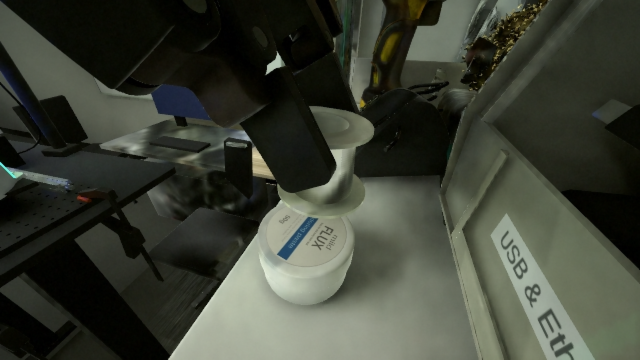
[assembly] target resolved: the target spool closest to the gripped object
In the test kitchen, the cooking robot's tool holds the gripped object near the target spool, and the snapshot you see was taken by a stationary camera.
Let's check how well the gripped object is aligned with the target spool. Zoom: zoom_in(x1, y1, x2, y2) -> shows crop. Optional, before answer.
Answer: zoom_in(140, 40, 410, 310)
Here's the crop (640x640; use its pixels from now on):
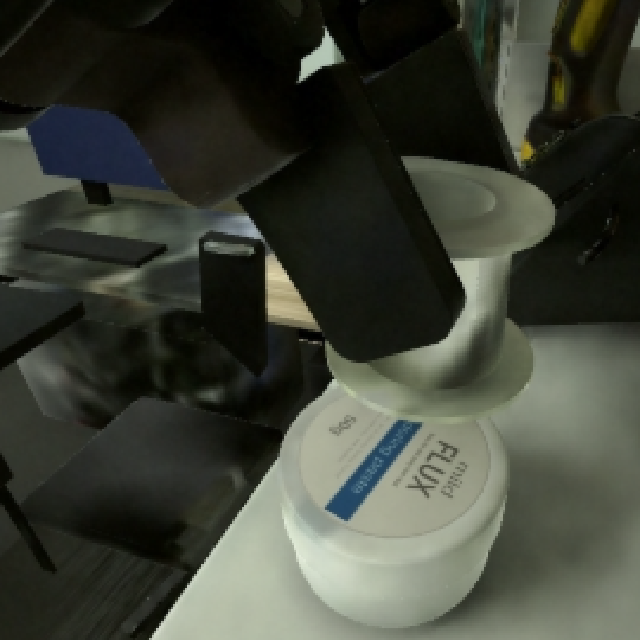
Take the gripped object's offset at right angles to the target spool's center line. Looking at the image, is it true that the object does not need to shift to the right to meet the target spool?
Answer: Yes
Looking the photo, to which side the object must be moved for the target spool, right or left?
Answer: Left
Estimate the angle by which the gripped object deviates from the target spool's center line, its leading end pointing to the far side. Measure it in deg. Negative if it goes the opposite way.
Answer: 0
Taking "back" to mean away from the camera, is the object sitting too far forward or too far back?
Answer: too far forward
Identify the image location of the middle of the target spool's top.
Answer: [394, 448]
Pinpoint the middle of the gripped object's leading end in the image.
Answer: [429, 349]
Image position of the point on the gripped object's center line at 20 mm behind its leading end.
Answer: [433, 262]
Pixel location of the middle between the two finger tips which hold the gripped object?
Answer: [462, 283]
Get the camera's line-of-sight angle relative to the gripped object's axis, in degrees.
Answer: 54
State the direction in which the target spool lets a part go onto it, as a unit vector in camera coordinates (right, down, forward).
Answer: [-0.02, 0.83, 0.55]
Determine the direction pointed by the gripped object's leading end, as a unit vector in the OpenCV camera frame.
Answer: [-0.04, 0.83, 0.56]
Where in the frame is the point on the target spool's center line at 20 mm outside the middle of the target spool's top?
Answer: [393, 383]
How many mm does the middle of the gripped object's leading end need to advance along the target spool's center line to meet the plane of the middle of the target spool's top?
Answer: 30 mm
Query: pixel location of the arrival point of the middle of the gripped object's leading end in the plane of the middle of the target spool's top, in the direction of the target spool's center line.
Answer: [426, 452]
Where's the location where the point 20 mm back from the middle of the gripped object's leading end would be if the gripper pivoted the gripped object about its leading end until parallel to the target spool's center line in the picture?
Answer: [431, 262]
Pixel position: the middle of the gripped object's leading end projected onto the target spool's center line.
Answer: [392, 345]
